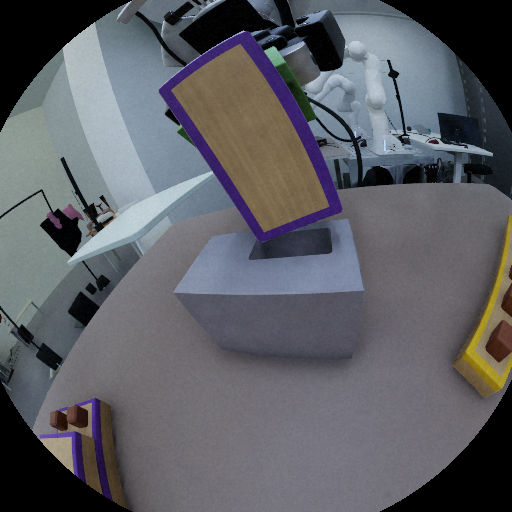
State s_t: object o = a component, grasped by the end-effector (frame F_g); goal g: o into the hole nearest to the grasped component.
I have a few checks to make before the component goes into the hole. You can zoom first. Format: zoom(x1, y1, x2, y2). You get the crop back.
zoom(160, 0, 470, 310)
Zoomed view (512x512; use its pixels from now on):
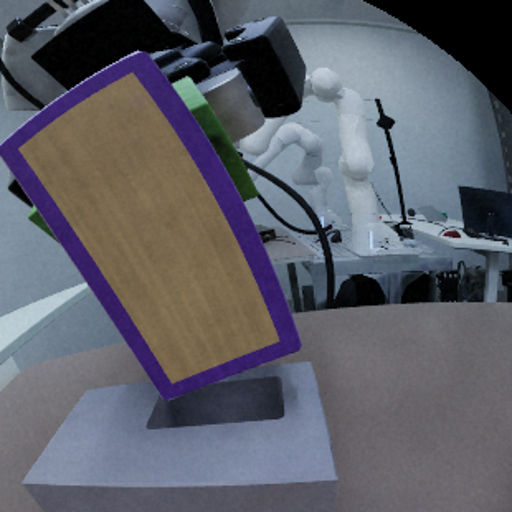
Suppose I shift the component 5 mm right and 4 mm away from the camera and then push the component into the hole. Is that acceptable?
Not yet. That move goes the wrong way. Swing the component's rear end 12 degrees right, pivoting on its leading end. Roll it 8 degrees clockwise, as seen from its rear end. Shift the component 5 mm left and 4 mm away from the camera. Then push it straight in.
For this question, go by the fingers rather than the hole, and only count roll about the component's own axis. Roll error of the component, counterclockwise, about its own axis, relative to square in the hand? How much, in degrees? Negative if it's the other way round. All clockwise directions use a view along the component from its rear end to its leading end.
9
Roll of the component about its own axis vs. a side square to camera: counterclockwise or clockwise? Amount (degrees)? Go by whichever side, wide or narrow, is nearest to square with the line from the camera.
Clockwise, 8 degrees
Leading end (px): (229, 360)
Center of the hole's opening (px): (215, 401)
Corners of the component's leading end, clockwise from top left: (170, 369), (287, 322), (305, 351), (164, 405)
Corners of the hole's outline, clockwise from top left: (162, 389), (280, 375), (285, 418), (144, 430)
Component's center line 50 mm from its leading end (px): (111, 153)
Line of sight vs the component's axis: 63 degrees
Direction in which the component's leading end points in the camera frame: [0.49, 0.71, 0.51]
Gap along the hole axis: 13 mm
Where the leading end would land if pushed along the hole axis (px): (239, 406)
